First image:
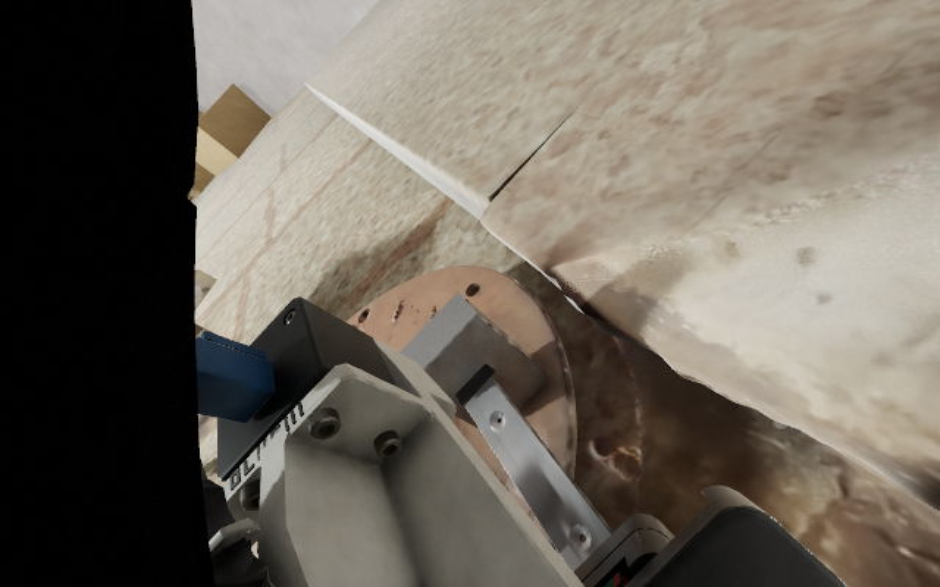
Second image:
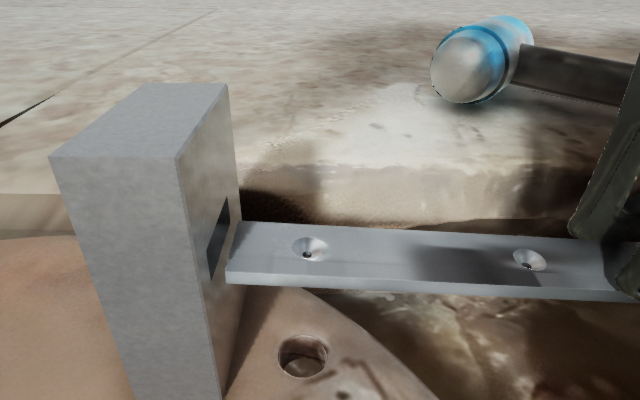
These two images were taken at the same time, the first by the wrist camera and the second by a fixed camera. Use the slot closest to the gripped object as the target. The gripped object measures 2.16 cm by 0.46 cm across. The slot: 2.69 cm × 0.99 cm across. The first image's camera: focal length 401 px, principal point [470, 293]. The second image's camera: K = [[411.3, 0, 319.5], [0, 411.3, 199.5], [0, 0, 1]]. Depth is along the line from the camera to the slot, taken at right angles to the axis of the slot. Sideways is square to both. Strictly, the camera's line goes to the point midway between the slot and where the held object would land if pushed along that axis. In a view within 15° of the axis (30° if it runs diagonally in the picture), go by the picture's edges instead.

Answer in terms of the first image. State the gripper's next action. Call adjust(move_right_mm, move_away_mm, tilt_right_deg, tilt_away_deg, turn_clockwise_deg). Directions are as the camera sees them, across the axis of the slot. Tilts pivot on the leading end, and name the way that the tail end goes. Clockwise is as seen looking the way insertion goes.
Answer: adjust(-0.4, -4.5, -1, -3, 4)

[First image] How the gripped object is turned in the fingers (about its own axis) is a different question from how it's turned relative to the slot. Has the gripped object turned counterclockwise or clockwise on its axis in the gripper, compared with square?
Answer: Counterclockwise
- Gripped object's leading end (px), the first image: [479, 392]
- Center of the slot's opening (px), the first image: [473, 384]
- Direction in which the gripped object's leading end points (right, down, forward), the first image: [-0.45, -0.48, 0.75]
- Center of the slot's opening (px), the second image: [219, 235]
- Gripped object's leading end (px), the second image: [231, 249]
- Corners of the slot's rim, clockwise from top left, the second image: [227, 194], [230, 222], [211, 282], [205, 251]
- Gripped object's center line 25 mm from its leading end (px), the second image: [321, 254]
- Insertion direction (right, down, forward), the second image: [-1.00, -0.01, -0.01]
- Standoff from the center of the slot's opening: 3 mm
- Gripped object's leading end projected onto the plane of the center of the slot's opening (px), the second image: [220, 249]
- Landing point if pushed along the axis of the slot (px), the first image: [477, 389]
